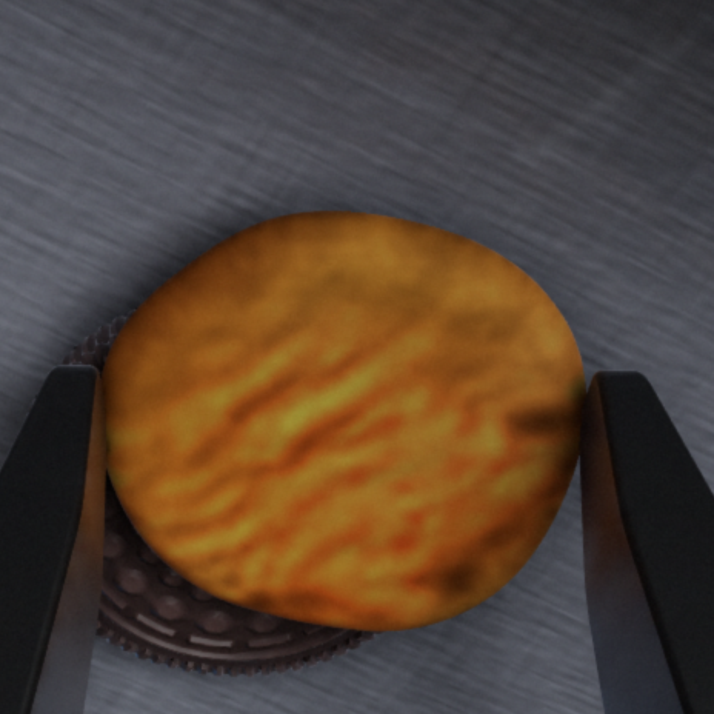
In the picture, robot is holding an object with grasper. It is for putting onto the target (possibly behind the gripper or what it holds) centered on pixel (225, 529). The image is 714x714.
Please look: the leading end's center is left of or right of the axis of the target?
Right
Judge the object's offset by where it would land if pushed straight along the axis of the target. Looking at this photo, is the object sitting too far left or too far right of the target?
It's sitting too far right.
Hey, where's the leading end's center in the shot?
(341,414)
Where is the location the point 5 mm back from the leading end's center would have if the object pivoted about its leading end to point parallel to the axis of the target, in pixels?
(344,445)
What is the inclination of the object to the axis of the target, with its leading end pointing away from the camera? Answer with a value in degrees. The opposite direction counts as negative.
0
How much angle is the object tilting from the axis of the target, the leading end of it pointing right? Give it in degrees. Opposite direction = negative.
1
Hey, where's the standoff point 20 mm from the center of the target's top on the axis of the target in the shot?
(221,672)
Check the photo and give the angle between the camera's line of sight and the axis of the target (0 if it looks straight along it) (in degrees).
37°
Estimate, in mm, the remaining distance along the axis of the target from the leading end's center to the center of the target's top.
1.0 mm
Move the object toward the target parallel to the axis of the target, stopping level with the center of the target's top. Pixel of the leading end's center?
(340,408)
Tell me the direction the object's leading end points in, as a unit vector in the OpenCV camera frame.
[0.06, -0.44, 0.90]
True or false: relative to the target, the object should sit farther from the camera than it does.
True
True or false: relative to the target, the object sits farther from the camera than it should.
False
